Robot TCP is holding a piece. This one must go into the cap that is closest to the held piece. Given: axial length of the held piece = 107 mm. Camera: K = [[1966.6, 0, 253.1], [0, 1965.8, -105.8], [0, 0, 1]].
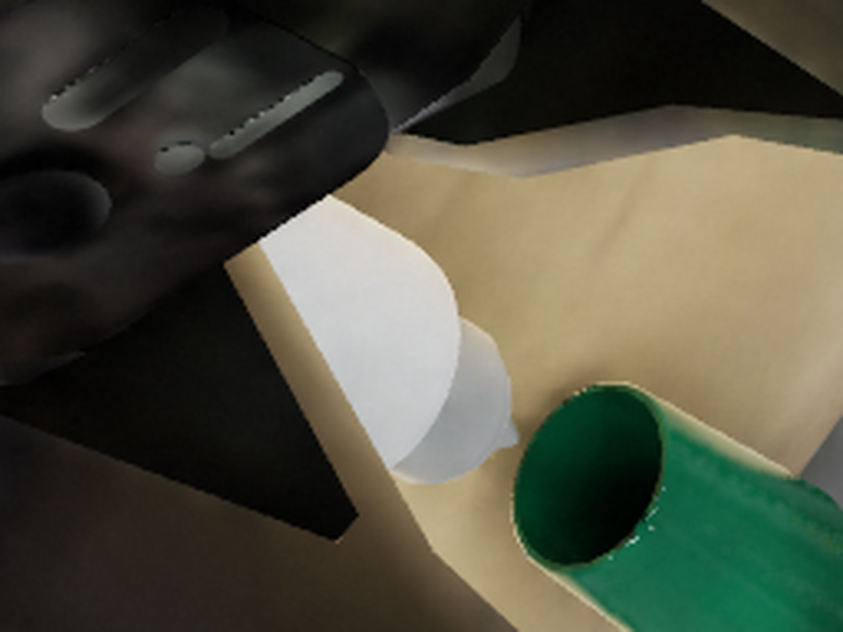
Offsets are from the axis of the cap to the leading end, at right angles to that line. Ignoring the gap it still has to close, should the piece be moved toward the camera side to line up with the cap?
Yes
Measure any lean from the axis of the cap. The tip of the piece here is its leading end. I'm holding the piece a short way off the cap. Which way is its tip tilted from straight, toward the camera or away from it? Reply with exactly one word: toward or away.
away
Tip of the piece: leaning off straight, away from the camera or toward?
Away
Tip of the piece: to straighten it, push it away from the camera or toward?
Toward
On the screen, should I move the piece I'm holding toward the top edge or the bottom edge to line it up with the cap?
top
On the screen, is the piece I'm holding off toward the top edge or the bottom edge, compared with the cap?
bottom
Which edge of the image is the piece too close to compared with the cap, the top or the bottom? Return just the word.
bottom
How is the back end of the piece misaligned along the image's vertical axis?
Tilted down
